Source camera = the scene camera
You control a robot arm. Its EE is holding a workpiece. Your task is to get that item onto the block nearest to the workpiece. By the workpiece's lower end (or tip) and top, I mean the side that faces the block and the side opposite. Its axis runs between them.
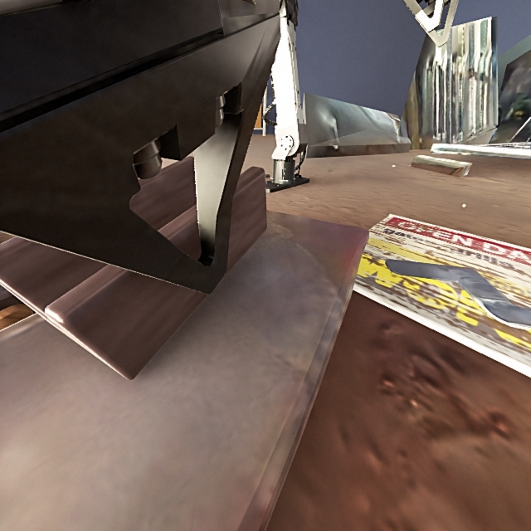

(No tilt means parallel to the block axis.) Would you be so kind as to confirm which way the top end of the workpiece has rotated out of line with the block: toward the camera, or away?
Toward
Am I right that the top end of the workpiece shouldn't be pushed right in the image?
No
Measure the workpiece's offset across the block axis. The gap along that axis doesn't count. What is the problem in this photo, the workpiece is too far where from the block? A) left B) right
A
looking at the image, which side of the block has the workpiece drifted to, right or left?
left
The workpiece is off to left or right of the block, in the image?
Left
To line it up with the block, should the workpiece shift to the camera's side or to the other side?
the other side
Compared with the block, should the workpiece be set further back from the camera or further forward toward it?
Further back
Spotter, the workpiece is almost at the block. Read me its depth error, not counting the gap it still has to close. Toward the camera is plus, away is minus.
+7.8 mm
